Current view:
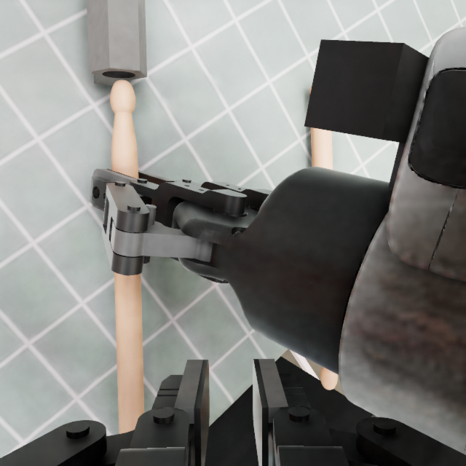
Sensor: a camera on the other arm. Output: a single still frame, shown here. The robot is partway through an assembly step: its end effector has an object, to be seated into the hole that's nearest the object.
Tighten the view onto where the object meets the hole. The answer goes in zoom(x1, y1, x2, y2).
zoom(80, 20, 200, 140)
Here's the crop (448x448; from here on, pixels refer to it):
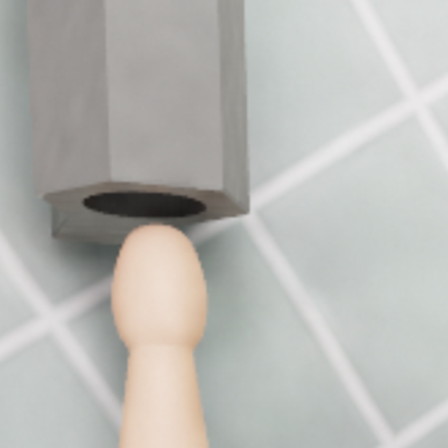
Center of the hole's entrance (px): (144, 205)
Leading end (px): (157, 226)
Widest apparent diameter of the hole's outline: 124 px
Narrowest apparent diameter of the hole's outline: 26 px
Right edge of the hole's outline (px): (206, 207)
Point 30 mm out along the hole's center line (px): (151, 408)
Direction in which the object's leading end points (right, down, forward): [0.00, -0.99, -0.11]
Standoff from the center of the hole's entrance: 3.5 mm
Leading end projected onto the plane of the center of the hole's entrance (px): (157, 202)
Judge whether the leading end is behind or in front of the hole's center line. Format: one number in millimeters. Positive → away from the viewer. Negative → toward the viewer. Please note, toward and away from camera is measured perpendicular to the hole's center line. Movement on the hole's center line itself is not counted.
-2.5
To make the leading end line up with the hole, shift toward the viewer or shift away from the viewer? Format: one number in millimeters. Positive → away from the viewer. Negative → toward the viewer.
2.5
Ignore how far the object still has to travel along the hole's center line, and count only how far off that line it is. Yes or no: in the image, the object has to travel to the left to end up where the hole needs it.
Yes
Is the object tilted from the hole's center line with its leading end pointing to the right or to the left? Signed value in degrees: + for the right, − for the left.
0.3
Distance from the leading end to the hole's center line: 3.0 mm
